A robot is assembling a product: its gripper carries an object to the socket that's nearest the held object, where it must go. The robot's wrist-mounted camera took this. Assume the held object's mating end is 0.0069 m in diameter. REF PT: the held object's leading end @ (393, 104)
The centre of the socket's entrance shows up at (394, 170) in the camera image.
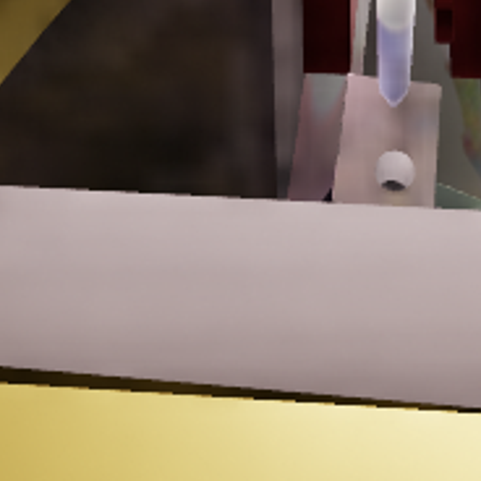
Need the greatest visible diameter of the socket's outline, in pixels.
41 px
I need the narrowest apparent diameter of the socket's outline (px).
39 px
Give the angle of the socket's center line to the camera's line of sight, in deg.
20 degrees
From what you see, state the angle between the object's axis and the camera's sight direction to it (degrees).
17 degrees
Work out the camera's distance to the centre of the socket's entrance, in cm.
27.9 cm
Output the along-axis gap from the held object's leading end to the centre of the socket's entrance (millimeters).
35 mm
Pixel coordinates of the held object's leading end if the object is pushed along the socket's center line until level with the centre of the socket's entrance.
(389, 158)
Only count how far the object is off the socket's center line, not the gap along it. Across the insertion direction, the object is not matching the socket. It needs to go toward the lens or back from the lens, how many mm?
Toward the lens, 3 mm.
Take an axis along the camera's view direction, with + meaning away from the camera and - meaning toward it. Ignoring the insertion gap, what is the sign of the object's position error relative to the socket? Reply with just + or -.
+
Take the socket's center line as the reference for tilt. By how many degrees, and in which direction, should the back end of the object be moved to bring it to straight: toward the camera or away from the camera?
6°, away from the camera
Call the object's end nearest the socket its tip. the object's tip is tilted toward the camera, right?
no
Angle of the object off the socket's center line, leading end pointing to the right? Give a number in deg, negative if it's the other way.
1
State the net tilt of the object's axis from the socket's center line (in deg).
6 degrees
